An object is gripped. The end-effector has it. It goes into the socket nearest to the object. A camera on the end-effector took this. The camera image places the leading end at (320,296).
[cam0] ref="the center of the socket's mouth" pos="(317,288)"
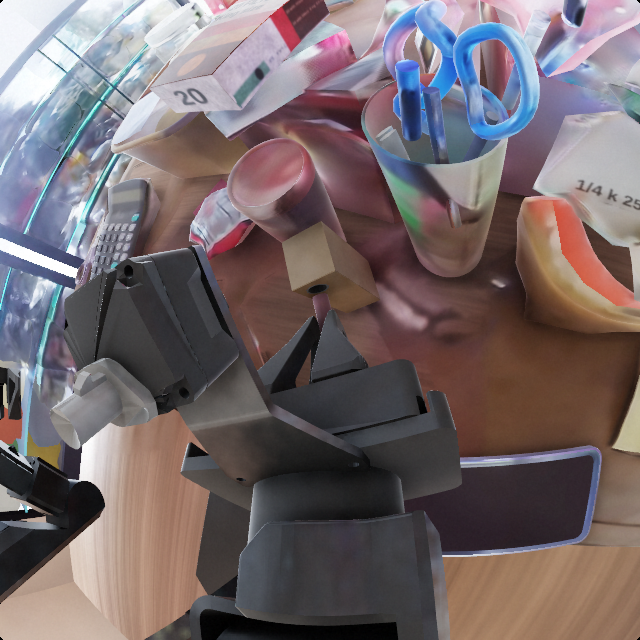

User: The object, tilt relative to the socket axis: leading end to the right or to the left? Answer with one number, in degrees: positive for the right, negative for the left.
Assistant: 0.0
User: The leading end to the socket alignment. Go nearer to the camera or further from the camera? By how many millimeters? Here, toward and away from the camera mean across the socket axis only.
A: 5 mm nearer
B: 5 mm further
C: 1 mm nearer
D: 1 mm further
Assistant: A
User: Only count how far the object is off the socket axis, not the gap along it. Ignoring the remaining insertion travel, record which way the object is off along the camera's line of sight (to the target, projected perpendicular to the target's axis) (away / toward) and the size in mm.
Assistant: Away, 5 mm
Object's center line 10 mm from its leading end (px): (323,311)
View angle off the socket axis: 67.1°
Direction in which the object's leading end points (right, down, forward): [-0.23, -0.93, 0.30]
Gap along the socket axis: 4 mm
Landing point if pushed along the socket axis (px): (318,291)
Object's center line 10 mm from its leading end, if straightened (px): (323,311)
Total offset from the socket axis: 5 mm
